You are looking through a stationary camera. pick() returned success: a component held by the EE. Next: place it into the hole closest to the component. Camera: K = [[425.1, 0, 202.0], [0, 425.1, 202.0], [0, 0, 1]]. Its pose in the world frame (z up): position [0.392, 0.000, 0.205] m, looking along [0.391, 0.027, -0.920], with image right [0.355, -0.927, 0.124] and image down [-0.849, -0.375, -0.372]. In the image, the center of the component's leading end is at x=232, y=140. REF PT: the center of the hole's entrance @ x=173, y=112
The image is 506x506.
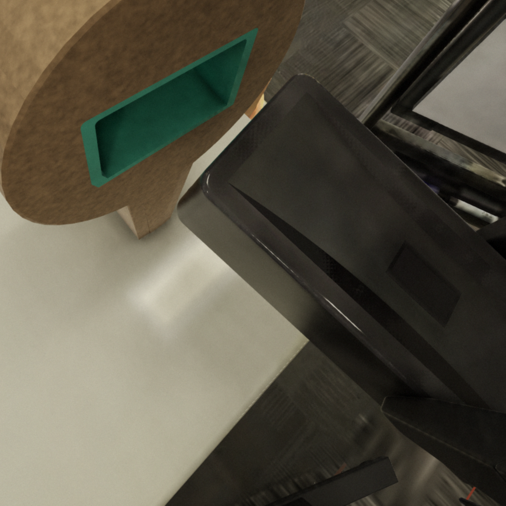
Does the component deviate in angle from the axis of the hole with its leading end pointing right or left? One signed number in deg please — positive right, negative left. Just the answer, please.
-6

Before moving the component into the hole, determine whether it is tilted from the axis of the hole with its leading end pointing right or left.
left

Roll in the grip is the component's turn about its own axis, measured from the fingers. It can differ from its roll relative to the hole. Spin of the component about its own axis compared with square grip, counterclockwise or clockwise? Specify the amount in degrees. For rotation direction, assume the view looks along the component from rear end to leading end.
counterclockwise, 9°

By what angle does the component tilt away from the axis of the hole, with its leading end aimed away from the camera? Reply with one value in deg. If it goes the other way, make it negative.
-15

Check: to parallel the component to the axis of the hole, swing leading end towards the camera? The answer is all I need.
no

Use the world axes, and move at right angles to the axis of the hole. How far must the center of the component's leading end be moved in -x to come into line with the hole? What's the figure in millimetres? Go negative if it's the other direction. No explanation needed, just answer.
7.4

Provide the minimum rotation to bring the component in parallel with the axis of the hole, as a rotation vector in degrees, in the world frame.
[-9, 5, -12]

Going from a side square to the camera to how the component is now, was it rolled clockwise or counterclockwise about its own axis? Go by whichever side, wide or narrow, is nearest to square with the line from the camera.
clockwise

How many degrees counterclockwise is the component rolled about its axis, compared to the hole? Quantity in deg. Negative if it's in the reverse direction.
0

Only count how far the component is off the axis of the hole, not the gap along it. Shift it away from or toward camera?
Toward

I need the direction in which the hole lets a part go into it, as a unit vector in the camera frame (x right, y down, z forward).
[-0.63, -0.75, 0.22]

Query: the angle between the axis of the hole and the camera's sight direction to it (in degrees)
66°

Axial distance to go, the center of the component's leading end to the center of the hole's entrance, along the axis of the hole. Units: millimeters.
16.7 mm

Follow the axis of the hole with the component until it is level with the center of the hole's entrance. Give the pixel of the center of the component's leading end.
x=195, y=99

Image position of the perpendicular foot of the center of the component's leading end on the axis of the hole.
x=210, y=154
